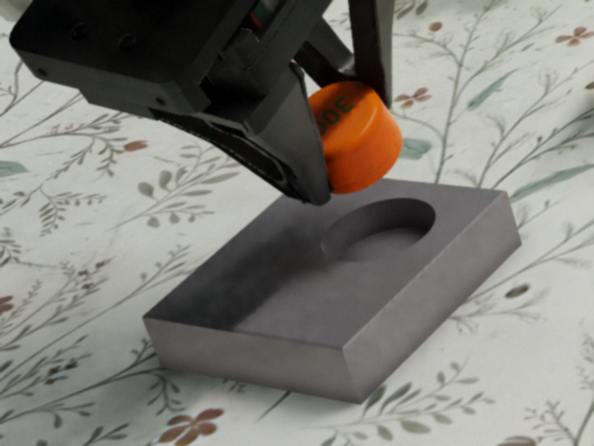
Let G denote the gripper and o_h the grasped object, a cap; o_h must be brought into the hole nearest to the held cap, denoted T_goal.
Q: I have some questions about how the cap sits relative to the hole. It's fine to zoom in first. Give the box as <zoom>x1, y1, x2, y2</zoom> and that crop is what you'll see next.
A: <zoom>250, 10, 550, 310</zoom>
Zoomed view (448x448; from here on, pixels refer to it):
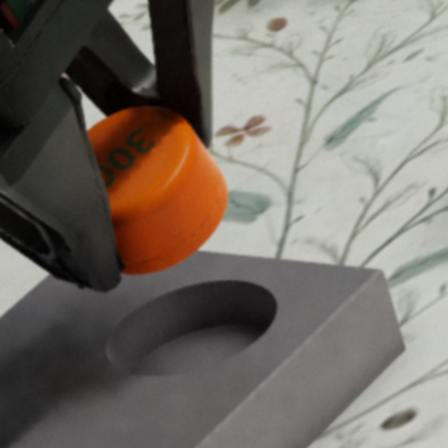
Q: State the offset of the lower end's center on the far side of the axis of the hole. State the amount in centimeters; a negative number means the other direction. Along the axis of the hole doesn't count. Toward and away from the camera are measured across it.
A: -0.21
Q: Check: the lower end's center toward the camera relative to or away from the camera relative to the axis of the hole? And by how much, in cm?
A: 0.21 cm toward
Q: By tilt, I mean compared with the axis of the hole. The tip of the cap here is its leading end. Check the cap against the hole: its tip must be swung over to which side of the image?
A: Left
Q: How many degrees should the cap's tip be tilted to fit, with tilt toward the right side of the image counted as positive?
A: -12°
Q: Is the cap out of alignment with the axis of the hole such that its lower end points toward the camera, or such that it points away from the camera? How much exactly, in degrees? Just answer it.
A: 18° away
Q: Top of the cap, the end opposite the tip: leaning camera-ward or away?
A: Camera-ward
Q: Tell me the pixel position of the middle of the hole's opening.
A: (191, 327)
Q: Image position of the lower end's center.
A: (158, 214)
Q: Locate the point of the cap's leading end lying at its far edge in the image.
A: (138, 167)
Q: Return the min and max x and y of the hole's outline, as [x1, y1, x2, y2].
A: [106, 280, 276, 376]
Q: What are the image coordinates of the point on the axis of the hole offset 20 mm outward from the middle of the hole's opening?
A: (164, 243)
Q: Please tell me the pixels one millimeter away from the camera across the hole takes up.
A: 2.3
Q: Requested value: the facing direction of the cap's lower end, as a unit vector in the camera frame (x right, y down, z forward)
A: [0.43, 0.59, 0.69]
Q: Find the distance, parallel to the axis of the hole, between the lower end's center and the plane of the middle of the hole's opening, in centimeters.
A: 2.74 cm
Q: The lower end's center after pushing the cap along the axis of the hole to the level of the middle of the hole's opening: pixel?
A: (195, 330)
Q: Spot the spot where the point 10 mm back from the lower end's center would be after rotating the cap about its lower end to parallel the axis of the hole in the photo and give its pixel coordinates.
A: (145, 171)
